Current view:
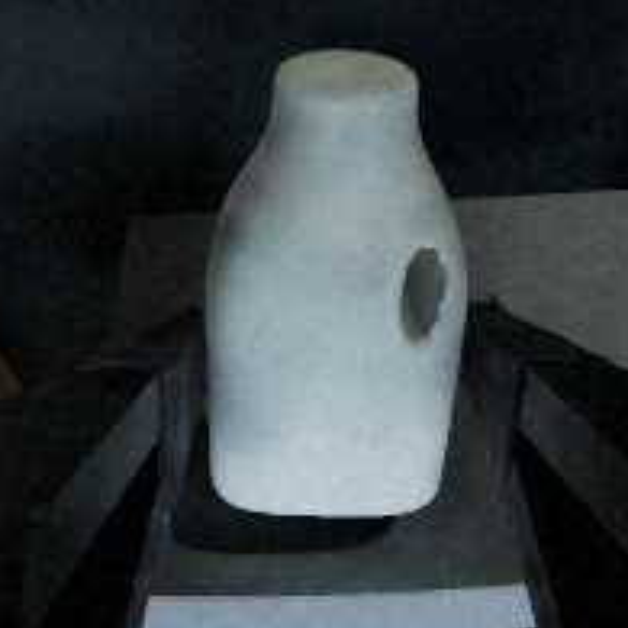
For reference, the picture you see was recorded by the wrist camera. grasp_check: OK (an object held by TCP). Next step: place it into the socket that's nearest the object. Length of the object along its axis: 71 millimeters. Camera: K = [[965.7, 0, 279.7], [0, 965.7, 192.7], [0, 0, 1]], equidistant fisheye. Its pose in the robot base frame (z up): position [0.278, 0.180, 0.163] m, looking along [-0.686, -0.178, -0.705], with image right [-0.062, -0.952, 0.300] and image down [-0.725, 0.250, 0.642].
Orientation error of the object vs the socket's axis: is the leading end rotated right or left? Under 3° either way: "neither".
Left
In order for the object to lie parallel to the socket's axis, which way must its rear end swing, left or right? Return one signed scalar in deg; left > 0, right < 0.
+8
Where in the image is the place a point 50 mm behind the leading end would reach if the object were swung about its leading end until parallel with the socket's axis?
x=305, y=271
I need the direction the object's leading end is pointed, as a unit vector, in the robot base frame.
[-0.96, 0.16, 0.24]
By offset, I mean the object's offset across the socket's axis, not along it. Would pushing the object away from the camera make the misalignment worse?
No
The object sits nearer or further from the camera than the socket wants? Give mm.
Nearer, 2.3 mm.
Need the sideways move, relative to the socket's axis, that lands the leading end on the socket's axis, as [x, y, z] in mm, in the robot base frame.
[-0.2, 8.0, -3.9]
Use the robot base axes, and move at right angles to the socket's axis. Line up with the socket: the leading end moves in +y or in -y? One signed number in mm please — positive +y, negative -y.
+8.0
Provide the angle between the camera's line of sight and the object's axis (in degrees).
47°
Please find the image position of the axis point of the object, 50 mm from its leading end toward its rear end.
x=339, y=206
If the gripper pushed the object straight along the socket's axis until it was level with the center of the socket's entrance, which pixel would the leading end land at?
x=326, y=471
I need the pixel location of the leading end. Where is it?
x=325, y=458
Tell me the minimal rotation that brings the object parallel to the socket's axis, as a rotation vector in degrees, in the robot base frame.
[0, -14, 11]
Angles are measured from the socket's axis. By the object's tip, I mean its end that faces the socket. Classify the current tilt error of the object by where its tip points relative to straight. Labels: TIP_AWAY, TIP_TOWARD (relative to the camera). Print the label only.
TIP_TOWARD
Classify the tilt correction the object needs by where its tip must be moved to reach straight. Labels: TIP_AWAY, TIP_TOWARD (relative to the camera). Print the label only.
TIP_AWAY
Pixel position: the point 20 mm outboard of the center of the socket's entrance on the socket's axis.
x=266, y=407
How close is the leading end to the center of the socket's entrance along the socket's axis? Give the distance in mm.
4.8 mm
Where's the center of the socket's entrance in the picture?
x=277, y=467
